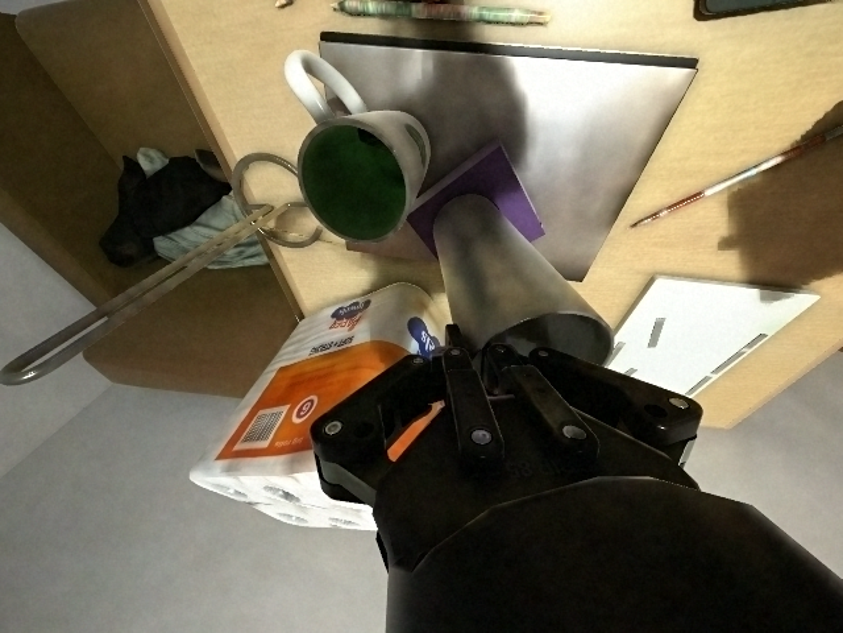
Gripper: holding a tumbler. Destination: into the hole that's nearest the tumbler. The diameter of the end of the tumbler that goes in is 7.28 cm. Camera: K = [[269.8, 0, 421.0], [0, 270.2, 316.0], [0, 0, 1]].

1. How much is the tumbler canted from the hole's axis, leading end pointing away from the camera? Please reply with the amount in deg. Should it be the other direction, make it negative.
1
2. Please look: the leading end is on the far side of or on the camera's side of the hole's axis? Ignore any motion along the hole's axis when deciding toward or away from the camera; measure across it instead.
camera's side
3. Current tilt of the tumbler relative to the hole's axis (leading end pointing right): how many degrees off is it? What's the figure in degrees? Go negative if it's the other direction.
-14
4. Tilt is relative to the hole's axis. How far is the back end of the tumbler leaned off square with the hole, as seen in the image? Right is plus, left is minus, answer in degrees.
14°
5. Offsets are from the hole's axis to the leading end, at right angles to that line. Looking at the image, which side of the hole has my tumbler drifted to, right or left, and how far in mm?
Left, 2.8 mm
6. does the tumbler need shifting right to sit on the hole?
yes
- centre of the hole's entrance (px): [468, 228]
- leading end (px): [465, 228]
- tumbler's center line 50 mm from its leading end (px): [476, 249]
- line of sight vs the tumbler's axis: 26°
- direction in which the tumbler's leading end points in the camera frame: [-0.08, -0.64, 0.76]
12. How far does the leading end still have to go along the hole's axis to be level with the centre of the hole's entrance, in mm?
Hard to tell from this far: about 0 to 15 mm. A closer look would settle it.
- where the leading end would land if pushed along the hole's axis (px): [466, 224]
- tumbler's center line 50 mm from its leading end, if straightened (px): [463, 250]
